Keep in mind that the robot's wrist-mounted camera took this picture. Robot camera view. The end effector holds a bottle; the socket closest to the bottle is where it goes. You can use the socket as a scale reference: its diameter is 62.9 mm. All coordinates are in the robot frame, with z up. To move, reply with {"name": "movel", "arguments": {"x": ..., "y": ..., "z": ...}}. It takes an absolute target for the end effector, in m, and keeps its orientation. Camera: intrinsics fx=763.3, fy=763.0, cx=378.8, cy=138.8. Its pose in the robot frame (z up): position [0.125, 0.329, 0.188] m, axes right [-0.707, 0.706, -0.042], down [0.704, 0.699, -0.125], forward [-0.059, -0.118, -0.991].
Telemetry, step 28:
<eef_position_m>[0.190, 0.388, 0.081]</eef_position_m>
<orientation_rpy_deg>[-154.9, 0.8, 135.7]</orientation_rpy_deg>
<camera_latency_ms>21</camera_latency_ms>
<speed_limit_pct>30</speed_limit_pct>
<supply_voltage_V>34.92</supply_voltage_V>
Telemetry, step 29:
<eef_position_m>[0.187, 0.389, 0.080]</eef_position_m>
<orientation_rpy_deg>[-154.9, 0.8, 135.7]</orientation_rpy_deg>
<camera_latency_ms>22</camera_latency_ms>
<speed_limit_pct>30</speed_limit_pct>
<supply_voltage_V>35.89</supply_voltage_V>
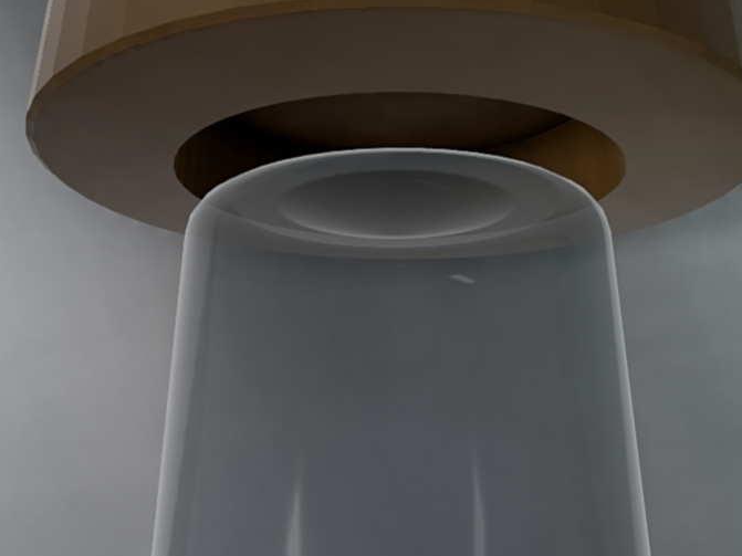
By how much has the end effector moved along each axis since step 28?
[-0.003, 0.001, -0.001]
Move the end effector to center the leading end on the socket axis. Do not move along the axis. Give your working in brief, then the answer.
Now at [0.187, 0.389, 0.080]
Move by [-0.002, -0.001, 0.008]
x: 0.187 - 0.002 = 0.185
y: 0.389 - 0.001 = 0.388
z: 0.080 + 0.008 = 0.088
=> {"name": "movel", "arguments": {"x": 0.185, "y": 0.388, "z": 0.088}}
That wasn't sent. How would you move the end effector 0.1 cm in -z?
{"name": "movel", "arguments": {"x": 0.187, "y": 0.389, "z": 0.079}}
